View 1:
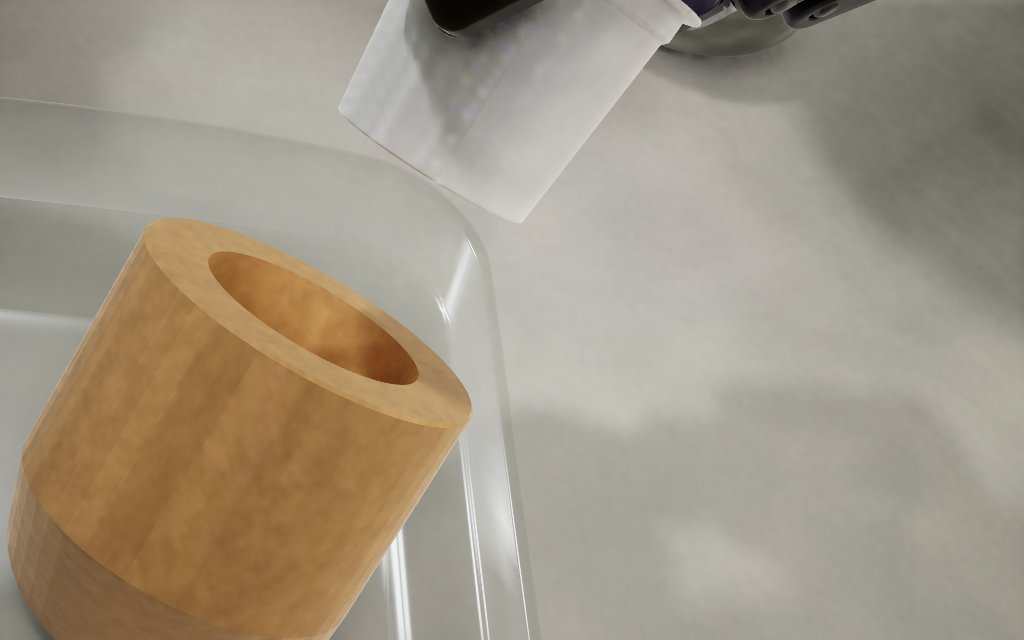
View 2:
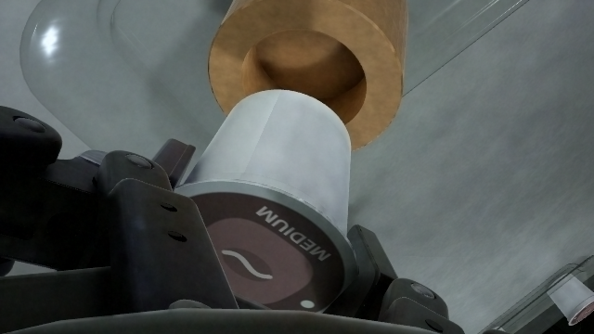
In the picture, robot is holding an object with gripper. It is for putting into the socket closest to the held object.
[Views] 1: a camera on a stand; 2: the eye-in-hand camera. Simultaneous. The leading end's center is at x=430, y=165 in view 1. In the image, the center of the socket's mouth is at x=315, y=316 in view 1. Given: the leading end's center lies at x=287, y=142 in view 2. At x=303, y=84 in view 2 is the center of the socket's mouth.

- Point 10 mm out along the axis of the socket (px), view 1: x=345, y=268
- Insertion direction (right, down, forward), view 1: [-0.53, 0.83, 0.19]
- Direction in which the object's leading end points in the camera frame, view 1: [-0.53, 0.83, 0.16]
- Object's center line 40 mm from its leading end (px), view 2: x=252, y=250
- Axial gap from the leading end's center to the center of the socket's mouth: 32.8 mm
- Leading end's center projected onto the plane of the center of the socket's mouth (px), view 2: x=306, y=76
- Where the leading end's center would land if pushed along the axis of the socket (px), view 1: x=332, y=328
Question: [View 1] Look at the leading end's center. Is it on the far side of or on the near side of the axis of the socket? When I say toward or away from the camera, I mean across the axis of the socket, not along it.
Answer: Near side
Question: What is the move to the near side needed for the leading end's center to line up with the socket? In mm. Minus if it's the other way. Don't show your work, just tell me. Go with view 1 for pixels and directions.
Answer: -0.9
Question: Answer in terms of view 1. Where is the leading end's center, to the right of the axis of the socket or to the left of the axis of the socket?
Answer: Right
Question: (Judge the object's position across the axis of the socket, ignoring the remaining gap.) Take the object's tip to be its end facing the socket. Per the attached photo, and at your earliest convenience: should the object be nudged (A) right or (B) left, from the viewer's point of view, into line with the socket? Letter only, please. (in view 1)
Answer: B
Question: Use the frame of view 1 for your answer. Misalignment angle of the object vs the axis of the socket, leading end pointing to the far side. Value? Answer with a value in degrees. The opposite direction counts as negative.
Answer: -1.4
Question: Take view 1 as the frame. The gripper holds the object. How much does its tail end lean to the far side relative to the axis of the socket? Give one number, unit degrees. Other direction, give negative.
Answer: 1.4
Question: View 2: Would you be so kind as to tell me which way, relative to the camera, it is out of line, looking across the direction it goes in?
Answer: Toward the camera
